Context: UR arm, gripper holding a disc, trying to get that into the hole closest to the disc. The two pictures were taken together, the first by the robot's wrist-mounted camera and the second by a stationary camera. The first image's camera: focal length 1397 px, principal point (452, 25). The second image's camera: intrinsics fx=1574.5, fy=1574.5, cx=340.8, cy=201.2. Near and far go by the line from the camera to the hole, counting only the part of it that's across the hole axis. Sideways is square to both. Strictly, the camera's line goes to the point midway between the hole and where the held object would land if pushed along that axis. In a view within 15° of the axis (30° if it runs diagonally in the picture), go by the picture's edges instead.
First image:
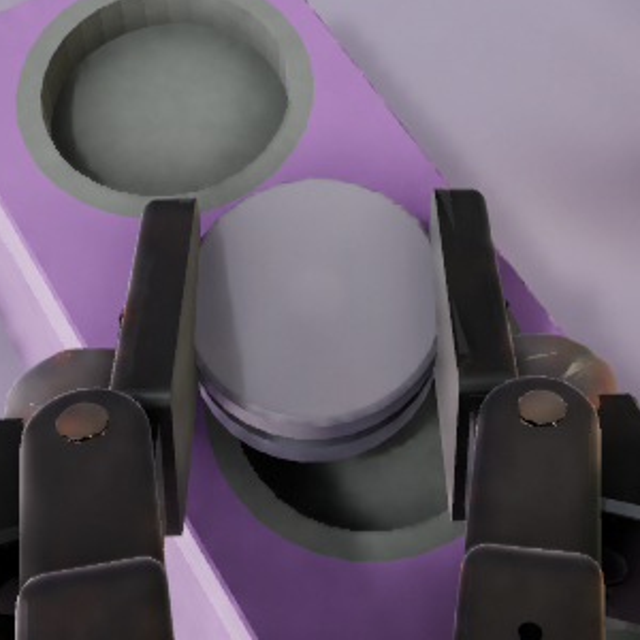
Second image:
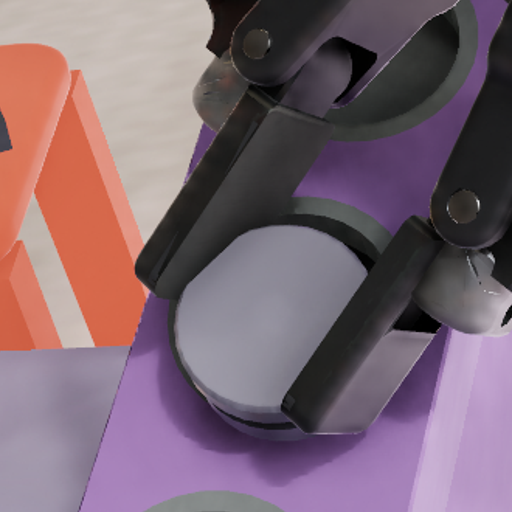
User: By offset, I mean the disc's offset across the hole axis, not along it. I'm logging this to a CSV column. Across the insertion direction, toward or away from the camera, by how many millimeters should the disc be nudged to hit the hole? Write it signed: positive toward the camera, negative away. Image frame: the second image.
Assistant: -9
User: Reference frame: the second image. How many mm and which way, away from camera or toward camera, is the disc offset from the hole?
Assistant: 9 mm toward the camera.
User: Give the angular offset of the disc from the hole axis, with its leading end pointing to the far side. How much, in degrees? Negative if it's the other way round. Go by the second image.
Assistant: +1
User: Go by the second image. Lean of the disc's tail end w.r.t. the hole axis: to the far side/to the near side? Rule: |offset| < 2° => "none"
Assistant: none
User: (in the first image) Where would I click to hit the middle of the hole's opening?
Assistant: (372, 389)
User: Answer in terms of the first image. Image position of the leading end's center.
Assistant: (316, 342)
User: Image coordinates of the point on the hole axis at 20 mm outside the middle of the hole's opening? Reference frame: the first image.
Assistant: (378, 330)
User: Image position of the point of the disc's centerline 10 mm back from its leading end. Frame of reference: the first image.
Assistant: (316, 311)
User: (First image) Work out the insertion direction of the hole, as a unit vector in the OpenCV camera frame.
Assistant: [-0.08, 0.58, 0.81]
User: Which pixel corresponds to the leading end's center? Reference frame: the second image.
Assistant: (291, 351)
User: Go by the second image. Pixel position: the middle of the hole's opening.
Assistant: (290, 306)
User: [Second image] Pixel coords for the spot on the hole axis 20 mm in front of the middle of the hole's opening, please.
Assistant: (266, 255)
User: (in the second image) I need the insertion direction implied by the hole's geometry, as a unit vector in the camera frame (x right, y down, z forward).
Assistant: [0.17, 0.48, 0.86]
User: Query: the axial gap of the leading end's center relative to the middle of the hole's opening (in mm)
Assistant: 2
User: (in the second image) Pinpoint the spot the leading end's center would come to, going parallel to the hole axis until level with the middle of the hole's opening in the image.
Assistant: (294, 356)
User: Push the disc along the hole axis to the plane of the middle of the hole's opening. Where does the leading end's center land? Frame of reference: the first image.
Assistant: (316, 347)
